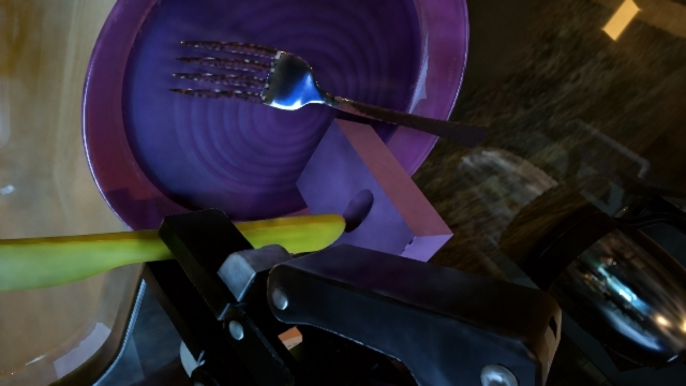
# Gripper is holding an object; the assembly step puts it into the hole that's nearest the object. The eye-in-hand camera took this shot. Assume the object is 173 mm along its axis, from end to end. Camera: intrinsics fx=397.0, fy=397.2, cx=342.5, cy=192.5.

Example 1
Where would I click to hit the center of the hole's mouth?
[356, 211]
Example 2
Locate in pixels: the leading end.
[339, 231]
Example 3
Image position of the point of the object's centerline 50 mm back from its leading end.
[249, 237]
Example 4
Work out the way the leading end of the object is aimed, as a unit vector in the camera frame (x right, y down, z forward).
[0.68, 0.02, 0.73]
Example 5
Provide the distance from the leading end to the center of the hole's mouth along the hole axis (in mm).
10 mm
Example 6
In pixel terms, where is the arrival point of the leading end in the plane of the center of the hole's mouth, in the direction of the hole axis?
[354, 230]
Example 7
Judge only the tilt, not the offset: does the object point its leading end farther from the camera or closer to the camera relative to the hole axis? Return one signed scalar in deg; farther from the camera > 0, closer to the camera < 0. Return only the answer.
5.6
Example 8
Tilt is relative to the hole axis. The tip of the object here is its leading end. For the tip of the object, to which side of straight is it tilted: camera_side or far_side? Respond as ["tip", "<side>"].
["tip", "far_side"]
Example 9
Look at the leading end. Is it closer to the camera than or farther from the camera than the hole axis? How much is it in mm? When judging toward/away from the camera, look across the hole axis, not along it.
Farther, 2 mm
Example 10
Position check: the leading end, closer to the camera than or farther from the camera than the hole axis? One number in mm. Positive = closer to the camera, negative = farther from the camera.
-2
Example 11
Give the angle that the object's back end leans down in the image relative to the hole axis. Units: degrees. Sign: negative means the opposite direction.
0.6
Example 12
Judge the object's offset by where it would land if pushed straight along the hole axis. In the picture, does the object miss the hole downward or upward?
It misses downward in the picture.
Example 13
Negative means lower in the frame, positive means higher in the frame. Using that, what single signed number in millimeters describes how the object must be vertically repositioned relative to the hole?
+10 mm
